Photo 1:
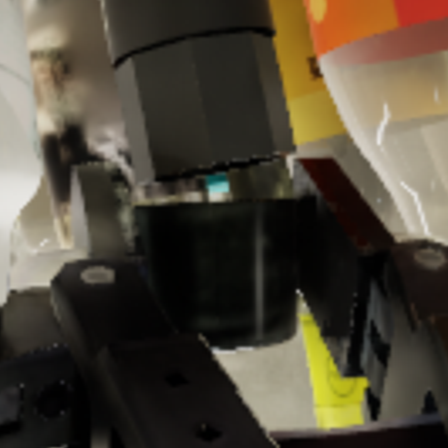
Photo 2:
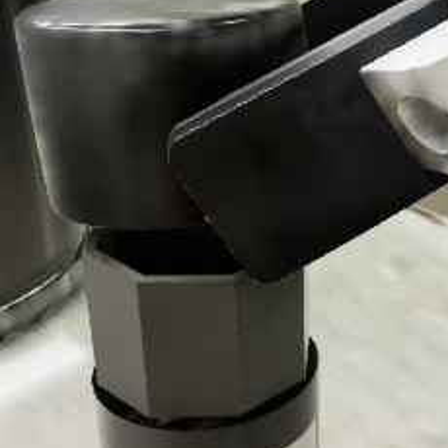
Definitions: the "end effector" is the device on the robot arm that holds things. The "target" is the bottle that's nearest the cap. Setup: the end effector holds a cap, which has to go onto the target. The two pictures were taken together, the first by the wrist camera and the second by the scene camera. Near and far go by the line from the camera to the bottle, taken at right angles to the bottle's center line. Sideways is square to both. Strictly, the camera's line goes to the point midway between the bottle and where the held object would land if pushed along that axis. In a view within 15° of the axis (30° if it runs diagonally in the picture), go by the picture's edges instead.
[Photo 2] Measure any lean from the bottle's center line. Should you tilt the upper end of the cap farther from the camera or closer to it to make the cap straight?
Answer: closer
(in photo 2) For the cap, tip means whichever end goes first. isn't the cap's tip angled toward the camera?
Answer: yes
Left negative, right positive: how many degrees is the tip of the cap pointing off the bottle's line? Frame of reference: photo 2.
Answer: 4°
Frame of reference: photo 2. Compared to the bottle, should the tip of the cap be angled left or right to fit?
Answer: Left.
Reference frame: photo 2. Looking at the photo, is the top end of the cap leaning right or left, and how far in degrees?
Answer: Left, 4°
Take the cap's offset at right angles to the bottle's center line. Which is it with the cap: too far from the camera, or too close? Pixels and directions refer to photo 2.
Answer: Too far from the camera, 4 mm.
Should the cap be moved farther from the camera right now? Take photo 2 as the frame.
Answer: No
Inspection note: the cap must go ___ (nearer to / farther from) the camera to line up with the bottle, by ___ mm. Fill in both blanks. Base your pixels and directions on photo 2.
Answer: Nearer to, 4 mm
